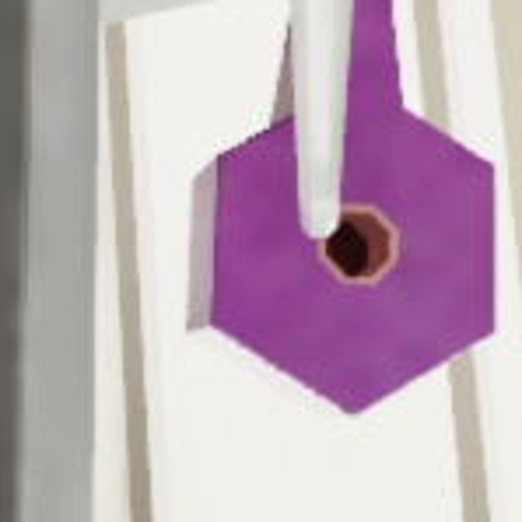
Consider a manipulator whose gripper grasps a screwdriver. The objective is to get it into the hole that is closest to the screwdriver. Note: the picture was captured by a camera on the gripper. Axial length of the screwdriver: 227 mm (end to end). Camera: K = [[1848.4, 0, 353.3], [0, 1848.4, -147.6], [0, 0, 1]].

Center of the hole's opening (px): (358, 243)
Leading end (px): (319, 222)
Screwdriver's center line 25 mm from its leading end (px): (315, 172)
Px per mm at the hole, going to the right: 7.0
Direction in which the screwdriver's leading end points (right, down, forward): [0.00, 0.43, 0.90]
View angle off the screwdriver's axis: 13.9°
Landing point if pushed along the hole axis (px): (304, 229)
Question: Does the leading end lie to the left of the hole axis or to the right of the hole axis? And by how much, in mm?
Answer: Left, 8 mm
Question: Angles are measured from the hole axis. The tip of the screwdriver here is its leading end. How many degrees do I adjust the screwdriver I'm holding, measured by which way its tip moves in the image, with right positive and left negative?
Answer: -11.2°
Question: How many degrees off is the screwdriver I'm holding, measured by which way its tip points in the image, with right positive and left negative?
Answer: 11.2°
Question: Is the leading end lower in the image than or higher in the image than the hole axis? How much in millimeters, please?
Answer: Higher, 2 mm
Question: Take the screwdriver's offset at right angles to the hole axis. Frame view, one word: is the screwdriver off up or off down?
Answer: up
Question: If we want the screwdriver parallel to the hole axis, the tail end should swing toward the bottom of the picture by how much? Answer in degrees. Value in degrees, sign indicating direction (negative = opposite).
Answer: 9.2
